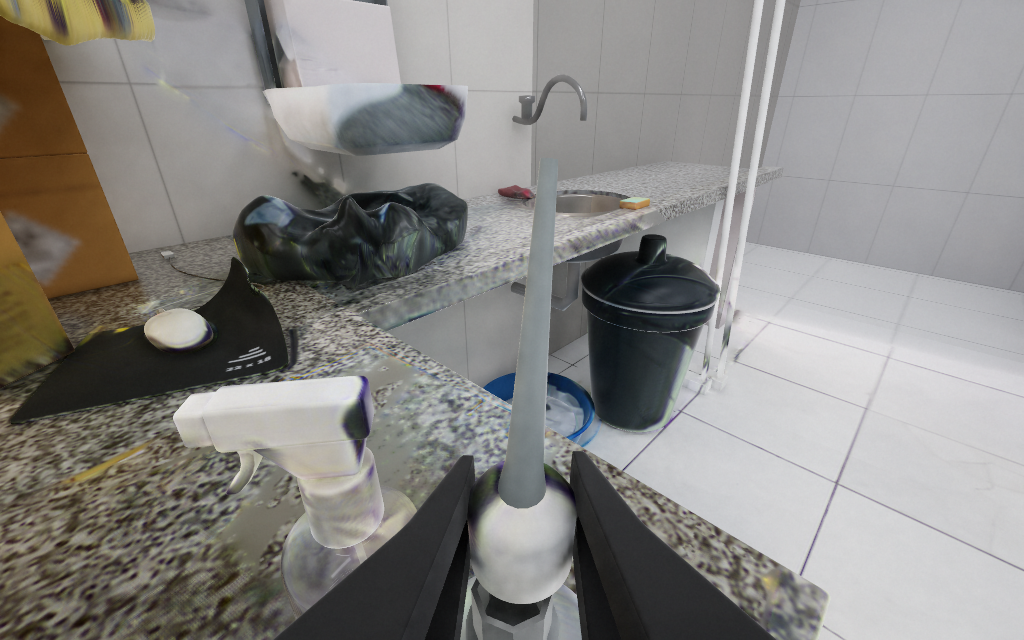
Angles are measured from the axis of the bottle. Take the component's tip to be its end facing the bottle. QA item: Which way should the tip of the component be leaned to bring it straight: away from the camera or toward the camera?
The tip should be leaned 4° toward the camera.
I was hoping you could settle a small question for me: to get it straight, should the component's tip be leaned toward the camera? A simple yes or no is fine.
Yes
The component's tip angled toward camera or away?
away
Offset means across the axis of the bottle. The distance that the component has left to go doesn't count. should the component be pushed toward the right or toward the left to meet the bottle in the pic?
toward the left
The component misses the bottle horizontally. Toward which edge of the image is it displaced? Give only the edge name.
right
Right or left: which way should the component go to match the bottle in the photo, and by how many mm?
Left, 2.2 mm
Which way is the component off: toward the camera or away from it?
Away from the camera, 5.4 mm.
